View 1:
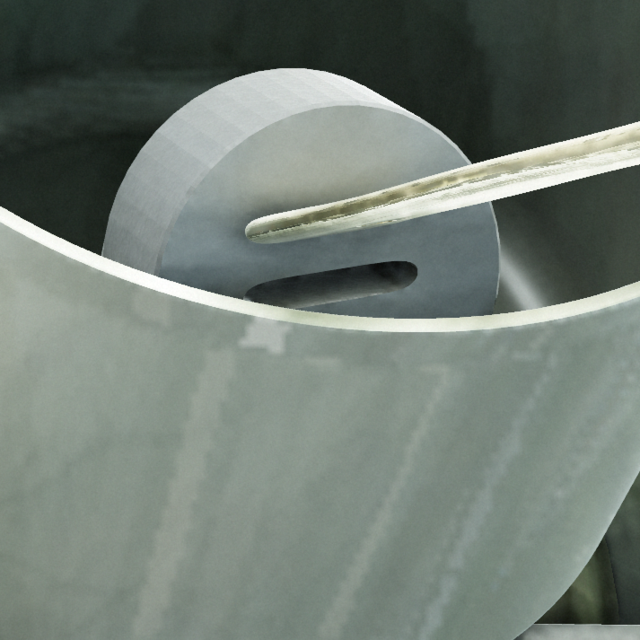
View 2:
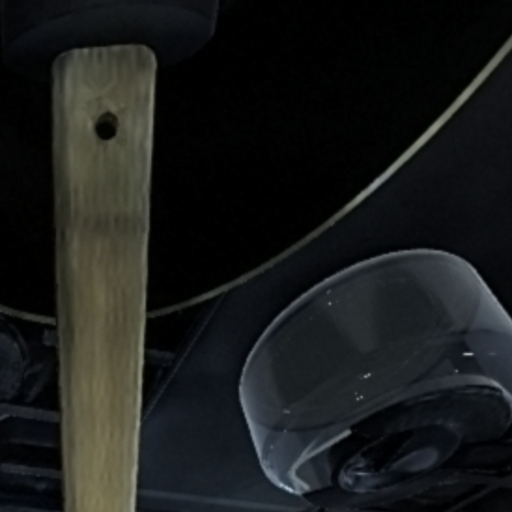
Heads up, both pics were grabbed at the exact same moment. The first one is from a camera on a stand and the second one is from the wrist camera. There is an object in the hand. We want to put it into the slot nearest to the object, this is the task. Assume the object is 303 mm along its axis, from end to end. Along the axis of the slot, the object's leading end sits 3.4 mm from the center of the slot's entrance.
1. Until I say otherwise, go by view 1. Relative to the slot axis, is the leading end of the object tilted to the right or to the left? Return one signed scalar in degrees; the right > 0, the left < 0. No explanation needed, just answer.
0
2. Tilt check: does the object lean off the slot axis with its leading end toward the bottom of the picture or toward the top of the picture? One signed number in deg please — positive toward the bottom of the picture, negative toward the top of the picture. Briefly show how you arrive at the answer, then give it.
Leading end at [324, 221]
50 mm back along its center line: [459, 180]
If it were straight, that would be at [466, 316]
The difference has a component of 129.1 px toward the top of the picture
At about 6.85 px/mm, that's 129.1 / 6.85 = 18.8 mm
Its tail end leans asin(18.8 / 50) = 22° that way, so its leading end points toward the bottom of the picture
So: 22
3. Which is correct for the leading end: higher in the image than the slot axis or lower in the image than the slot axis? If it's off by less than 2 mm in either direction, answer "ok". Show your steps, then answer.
Leading end at [324, 221], slot at [331, 286]
Gap along the axis ≈ 3.4 mm
Pushed straight in, it lands at [316, 215]
Its miss has a component of 72.8 px toward the top of the picture
Scale that way ≈ 6.17 px/mm
Offset = 72.8 / 6.17 = 11.8 mm
So: higher
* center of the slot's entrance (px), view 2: [103, 51]
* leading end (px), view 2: [102, 53]
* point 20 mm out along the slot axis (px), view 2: [97, 145]
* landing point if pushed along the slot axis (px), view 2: [103, 34]
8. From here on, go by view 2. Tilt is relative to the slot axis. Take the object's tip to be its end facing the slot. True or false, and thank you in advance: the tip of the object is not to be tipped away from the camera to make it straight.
True
